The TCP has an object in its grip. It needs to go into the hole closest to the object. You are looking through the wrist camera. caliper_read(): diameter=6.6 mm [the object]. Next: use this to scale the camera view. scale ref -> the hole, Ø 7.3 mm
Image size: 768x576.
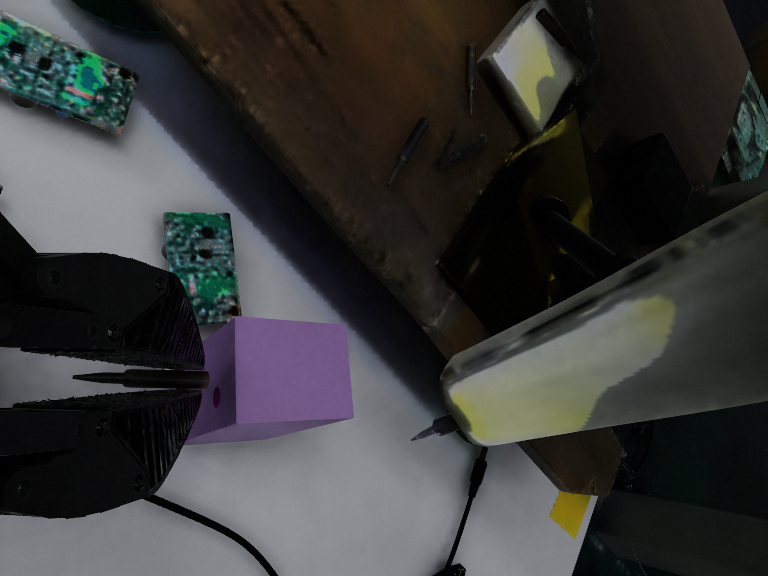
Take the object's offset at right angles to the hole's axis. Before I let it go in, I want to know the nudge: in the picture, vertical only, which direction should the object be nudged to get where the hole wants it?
Down

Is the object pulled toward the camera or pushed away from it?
pulled

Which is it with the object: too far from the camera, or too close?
Too close to the camera, 3.9 mm.

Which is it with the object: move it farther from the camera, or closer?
Move it farther from the camera, 3.9 mm.
